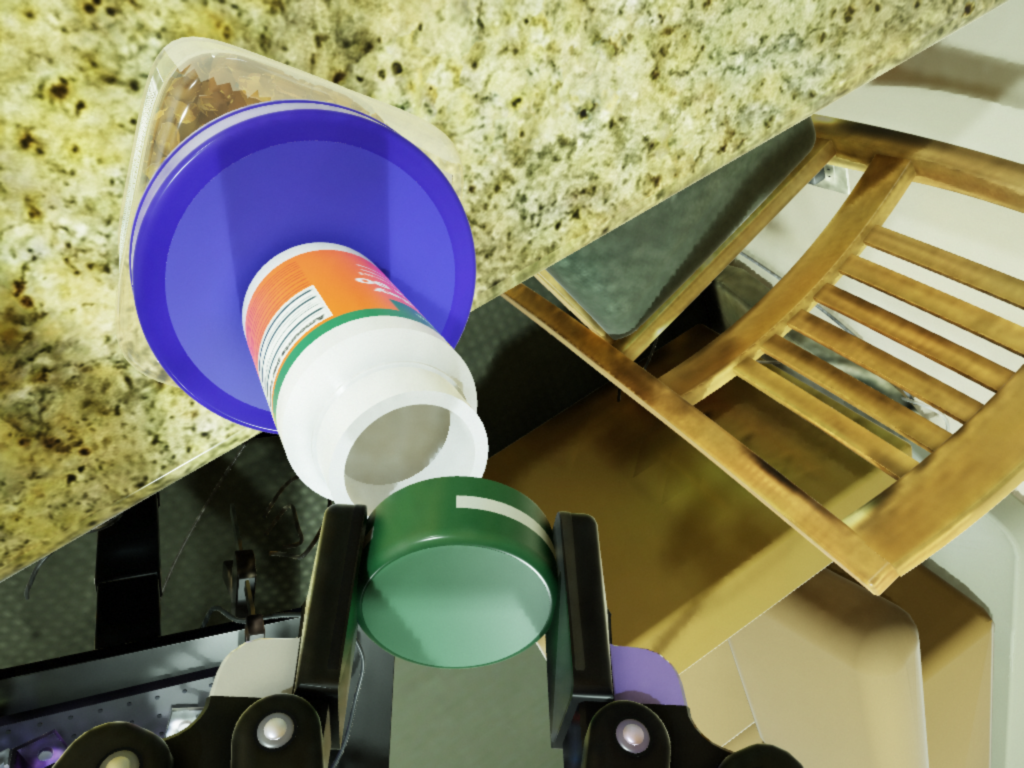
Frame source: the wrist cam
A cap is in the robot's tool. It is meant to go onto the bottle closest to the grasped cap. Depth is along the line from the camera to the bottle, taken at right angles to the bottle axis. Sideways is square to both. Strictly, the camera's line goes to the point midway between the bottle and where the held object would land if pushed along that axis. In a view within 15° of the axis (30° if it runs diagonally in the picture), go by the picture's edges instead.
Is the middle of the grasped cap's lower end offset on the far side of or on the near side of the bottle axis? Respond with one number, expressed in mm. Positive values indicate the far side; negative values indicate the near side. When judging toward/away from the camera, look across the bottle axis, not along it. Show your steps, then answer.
Leading end at (457, 548), bottle at (412, 465)
Gap along the axis ≈ 28.2 mm
Pushed straight on, it lands at (414, 475)
Its miss has a component of 9.7 px to the far side
Scale that way ≈ 3.52 px/mm
Offset = 9.7 / 3.52 = 2.8 mm
Answer: 2.8
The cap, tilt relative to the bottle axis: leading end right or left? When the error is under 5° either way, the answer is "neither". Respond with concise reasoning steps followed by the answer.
Leading end at (457, 548)
10 mm back along its center line: (457, 587)
If it were straight, that would be at (476, 579)
The difference has a component of 21.2 px left
At about 5.41 px/mm, that's 21.2 / 5.41 = 3.9 mm
Its rear end leans asin(3.9 / 10) = 23° that way, so its leading end points right
Answer: right
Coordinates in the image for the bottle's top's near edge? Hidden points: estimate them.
(374, 403)
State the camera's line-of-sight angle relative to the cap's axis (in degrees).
47°
